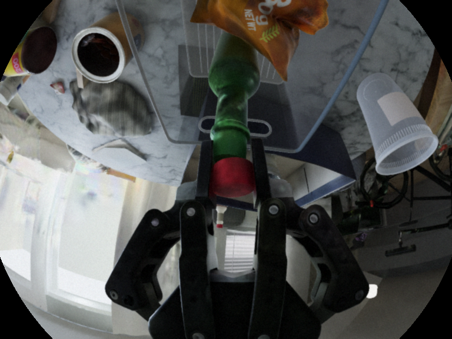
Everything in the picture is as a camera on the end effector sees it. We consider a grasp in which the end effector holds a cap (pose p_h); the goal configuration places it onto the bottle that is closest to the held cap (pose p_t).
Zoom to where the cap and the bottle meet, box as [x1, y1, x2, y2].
[190, 120, 290, 220]
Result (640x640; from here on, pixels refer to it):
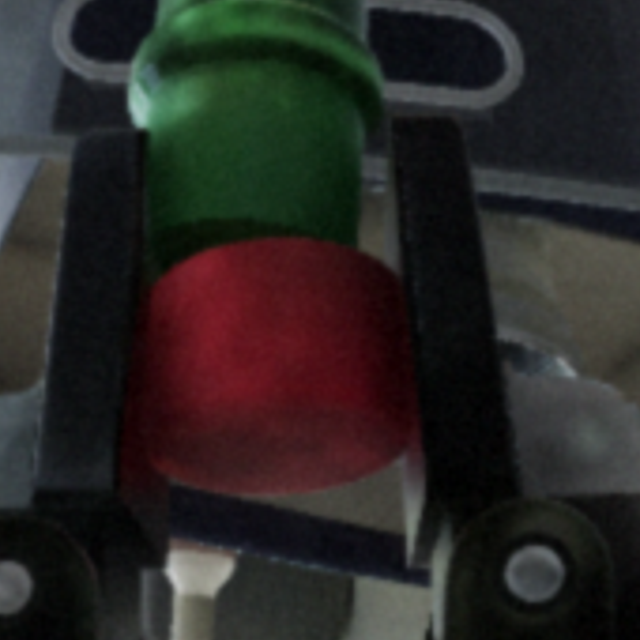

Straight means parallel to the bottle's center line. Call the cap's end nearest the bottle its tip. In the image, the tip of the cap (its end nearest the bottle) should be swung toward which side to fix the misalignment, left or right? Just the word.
right

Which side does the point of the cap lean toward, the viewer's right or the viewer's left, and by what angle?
The viewer's left, 5°

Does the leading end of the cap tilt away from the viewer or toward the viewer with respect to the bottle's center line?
Away

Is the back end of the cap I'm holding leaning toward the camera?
Yes.
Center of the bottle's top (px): (243, 275)
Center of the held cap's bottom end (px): (275, 310)
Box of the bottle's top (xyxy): [129, 218, 356, 322]
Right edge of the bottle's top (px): (357, 283)
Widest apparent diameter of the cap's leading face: 262 px
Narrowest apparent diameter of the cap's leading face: 133 px
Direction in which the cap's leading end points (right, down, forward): [-0.01, -0.86, 0.50]
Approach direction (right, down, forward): [0.07, -0.91, 0.42]
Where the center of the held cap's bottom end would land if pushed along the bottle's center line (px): (277, 277)
